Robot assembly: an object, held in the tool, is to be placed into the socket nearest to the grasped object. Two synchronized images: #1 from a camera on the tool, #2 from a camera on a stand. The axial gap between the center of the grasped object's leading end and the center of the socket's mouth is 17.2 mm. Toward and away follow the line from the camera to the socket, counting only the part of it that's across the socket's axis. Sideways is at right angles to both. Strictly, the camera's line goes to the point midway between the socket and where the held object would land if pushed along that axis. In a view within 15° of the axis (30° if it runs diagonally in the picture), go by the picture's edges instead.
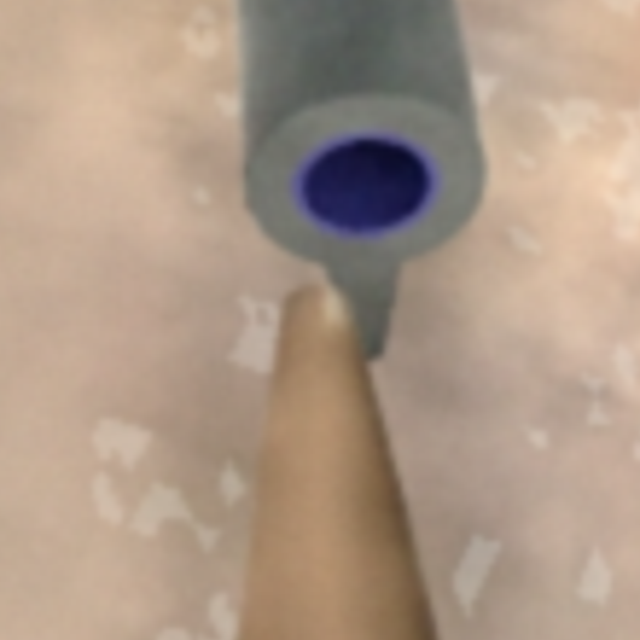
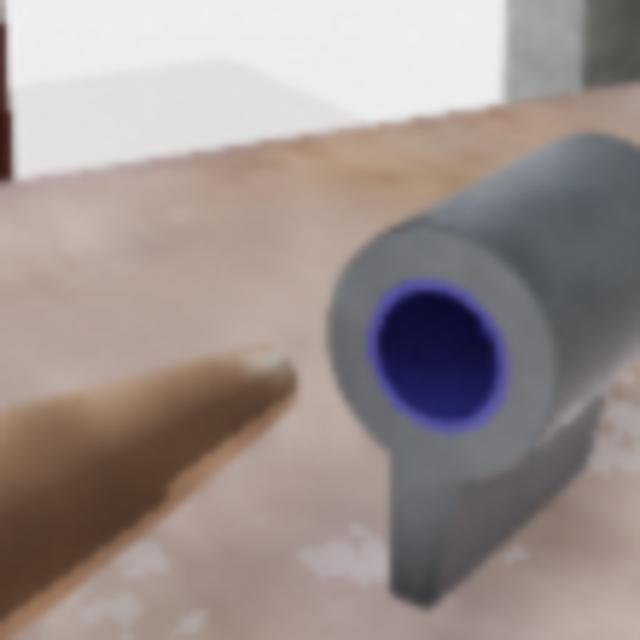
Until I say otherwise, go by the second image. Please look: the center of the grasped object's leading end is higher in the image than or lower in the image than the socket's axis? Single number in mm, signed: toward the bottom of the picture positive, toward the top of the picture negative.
-6
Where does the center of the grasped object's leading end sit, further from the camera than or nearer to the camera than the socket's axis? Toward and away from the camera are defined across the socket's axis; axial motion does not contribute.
further
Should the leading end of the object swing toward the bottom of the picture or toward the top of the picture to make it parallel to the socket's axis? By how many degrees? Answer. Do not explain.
2° up
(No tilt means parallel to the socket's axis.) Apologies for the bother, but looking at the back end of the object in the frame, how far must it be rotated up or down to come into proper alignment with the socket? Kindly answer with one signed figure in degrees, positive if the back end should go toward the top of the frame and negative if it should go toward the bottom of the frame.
-2°
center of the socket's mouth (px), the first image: (366, 186)
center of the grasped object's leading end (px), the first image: (315, 299)
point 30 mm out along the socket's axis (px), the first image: (392, 425)
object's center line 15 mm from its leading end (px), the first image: (323, 425)
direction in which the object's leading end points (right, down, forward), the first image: [-0.03, -0.72, 0.69]
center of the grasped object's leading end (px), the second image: (274, 375)
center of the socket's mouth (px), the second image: (436, 356)
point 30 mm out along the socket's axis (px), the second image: (241, 487)
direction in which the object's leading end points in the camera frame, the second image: [0.72, -0.24, 0.65]
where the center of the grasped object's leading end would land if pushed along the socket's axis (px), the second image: (382, 311)
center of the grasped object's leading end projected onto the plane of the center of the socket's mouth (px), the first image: (305, 168)
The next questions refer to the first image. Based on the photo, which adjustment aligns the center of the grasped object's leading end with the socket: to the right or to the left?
right
